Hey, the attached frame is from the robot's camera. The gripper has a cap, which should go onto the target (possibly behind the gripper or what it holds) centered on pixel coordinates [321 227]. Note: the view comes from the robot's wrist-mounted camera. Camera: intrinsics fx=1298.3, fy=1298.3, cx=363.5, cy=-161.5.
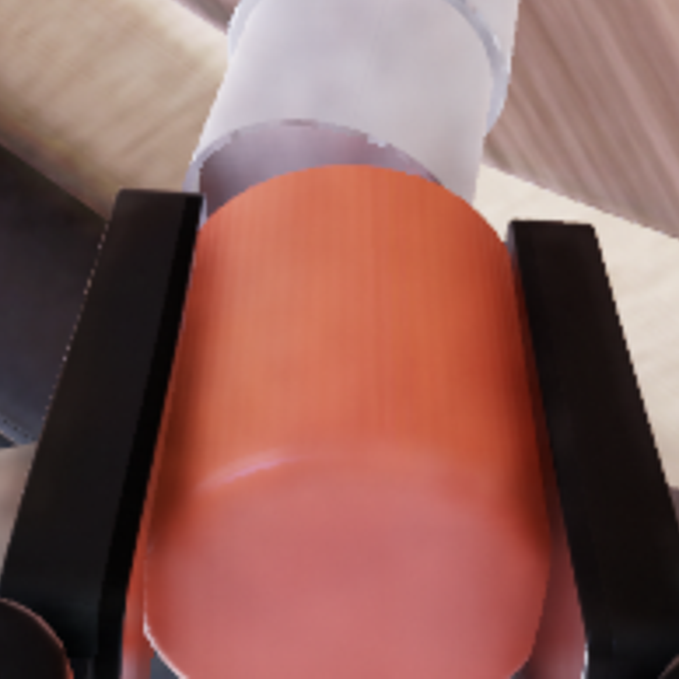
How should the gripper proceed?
Swing the cap's back end 10° left and 9° farther from the camera, pivoting on its leading end. Shift the cap 3.4 mm left and 1.7 mm closer to the camera. Then slide it straight on.
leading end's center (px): (347, 298)
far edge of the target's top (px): (300, 318)
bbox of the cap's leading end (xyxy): [177, 163, 516, 419]
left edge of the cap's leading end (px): (178, 273)
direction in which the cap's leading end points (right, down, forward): [-0.01, -0.42, 0.91]
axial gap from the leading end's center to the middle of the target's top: 4.7 mm
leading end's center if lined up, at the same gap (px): (309, 273)
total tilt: 13°
